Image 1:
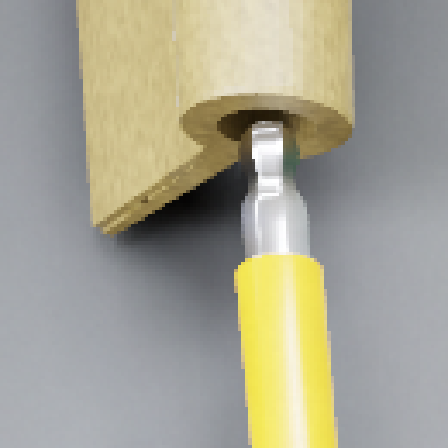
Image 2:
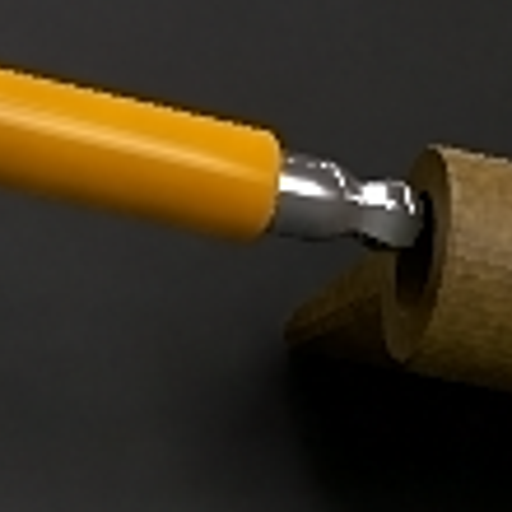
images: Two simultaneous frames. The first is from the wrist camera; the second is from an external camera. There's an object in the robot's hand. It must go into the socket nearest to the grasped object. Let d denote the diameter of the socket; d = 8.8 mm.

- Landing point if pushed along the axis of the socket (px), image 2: [428, 225]
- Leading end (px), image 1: [266, 128]
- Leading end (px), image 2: [414, 222]
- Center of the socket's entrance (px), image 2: [414, 252]

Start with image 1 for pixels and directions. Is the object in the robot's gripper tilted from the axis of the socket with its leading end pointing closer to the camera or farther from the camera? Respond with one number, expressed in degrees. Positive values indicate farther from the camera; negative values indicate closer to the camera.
4.6

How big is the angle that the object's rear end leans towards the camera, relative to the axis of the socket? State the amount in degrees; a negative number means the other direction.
4.6
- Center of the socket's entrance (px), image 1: [266, 128]

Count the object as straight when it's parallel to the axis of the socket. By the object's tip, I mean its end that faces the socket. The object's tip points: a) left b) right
a

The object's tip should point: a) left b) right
b
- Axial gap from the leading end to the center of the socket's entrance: 1 mm
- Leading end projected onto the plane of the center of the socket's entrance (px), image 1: [266, 115]
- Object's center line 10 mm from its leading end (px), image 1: [277, 253]
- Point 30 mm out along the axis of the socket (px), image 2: [0, 166]

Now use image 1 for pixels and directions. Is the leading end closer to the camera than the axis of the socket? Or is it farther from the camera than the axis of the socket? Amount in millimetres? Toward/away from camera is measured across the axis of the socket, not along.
3 mm closer

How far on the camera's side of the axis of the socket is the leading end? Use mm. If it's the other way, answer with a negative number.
3
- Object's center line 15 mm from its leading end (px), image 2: [211, 176]

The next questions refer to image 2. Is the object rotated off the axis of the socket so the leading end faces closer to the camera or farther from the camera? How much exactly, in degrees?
5.5° farther

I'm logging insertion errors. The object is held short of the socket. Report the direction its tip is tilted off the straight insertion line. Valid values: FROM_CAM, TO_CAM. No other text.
FROM_CAM
